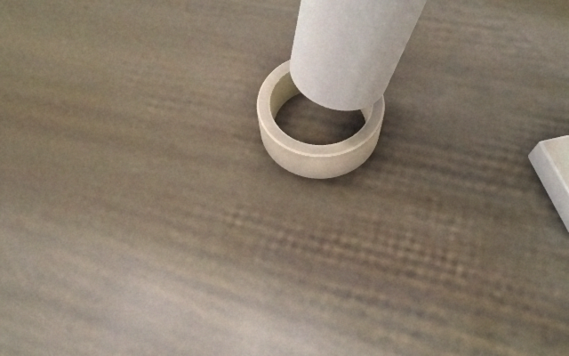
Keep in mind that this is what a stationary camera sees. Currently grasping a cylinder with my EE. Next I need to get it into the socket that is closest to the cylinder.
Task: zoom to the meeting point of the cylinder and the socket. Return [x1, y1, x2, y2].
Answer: [200, 0, 450, 250]
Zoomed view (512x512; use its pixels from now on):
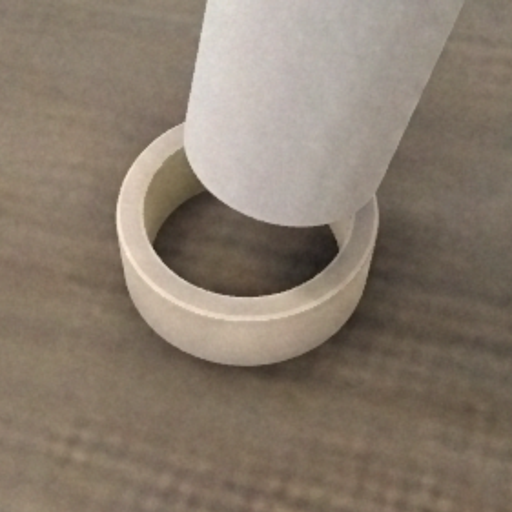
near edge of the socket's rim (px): (240, 296)

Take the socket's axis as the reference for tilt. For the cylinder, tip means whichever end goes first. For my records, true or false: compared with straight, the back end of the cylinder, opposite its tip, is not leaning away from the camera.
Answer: False
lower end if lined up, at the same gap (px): (248, 148)
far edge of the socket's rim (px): (252, 124)
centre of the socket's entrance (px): (246, 205)

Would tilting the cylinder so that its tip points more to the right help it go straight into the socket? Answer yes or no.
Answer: yes

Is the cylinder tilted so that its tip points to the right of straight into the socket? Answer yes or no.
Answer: no
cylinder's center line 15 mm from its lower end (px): (309, 66)
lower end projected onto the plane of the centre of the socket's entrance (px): (279, 204)
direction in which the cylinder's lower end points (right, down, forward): [-0.12, 0.50, 0.85]
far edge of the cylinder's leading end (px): (286, 76)
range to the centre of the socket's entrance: 15.1 cm
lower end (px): (284, 147)
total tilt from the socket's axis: 10 degrees
